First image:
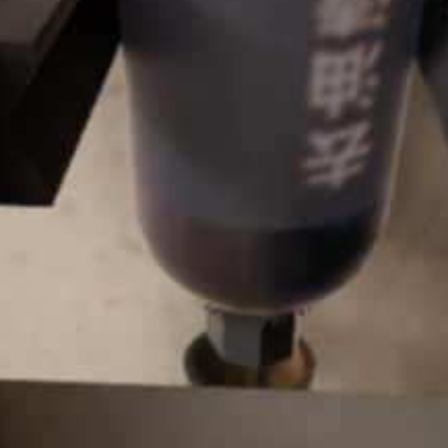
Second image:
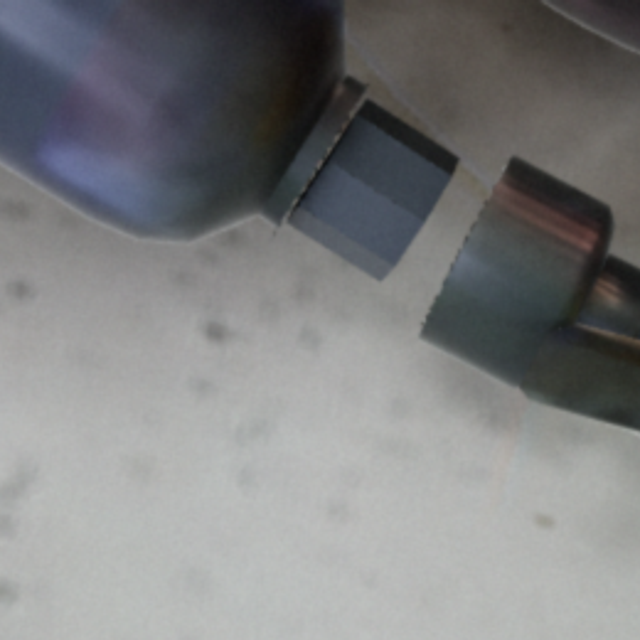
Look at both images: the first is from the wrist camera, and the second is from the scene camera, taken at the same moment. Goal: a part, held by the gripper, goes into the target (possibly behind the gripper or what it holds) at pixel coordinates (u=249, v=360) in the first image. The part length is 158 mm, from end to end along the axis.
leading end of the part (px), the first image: [254, 333]
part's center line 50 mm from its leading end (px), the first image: [263, 140]
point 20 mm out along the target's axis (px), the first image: [253, 286]
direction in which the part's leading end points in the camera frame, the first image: [-0.04, 0.82, 0.58]
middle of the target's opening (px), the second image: [464, 246]
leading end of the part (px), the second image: [420, 220]
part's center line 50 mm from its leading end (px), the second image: [114, 24]
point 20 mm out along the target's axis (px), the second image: [339, 180]
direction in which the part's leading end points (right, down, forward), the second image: [0.83, 0.53, 0.17]
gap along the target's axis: 7.3 mm
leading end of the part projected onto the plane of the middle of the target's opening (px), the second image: [465, 244]
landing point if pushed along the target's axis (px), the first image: [252, 359]
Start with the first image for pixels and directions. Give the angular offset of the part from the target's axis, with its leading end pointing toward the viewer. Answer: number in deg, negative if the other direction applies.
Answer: -8
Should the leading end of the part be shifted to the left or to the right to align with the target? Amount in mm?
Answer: left, 0.7 mm
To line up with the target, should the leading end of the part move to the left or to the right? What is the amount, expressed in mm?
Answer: left, 0.7 mm
